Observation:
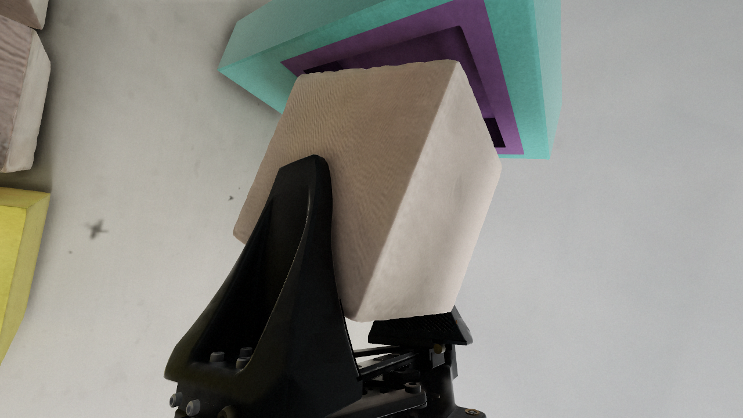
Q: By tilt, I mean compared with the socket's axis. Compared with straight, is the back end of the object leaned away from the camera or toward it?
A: Away from the camera

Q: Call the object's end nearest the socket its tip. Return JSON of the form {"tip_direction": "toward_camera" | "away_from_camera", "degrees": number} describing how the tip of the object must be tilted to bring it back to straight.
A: {"tip_direction": "away_from_camera", "degrees": 3.5}

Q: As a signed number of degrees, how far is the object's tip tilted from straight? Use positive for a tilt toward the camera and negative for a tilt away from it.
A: +3.5°

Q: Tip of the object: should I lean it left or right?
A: Left.

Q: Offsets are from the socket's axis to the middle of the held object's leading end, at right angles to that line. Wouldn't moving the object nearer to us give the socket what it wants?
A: No

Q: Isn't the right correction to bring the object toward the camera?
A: No
